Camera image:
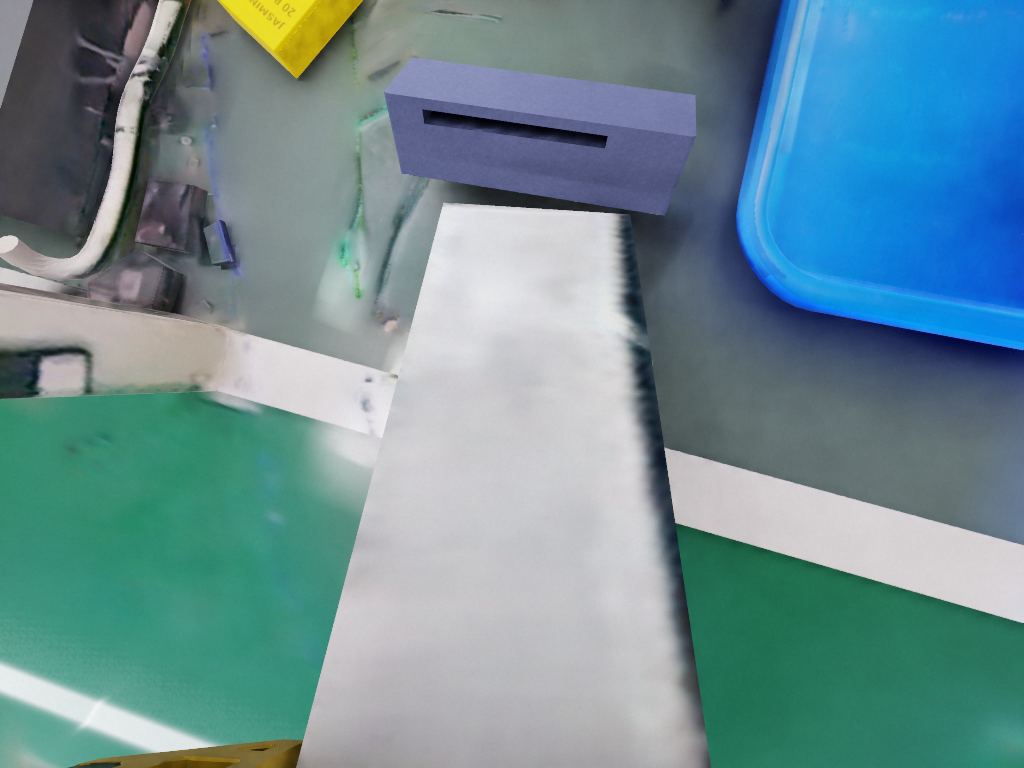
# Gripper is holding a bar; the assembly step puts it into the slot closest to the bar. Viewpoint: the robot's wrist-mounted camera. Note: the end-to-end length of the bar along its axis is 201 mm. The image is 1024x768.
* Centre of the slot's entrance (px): (512, 129)
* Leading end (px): (536, 213)
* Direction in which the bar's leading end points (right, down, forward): [0.07, -0.84, 0.54]
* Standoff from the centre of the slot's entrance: 26.4 mm
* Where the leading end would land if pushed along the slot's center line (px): (547, 178)

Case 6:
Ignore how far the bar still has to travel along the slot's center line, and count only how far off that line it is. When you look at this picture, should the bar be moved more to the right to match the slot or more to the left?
left

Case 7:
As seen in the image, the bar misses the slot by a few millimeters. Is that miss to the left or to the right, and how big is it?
To the right, 21.0 mm

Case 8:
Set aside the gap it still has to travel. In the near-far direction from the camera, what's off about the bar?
It's too far from the camera.

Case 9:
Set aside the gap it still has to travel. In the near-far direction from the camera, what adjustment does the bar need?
Move it nearer the camera.

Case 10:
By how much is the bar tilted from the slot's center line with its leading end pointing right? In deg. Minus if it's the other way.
-8

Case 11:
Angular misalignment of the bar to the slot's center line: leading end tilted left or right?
Left

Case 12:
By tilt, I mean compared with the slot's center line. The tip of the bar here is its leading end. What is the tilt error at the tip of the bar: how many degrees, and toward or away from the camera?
4° away from the camera
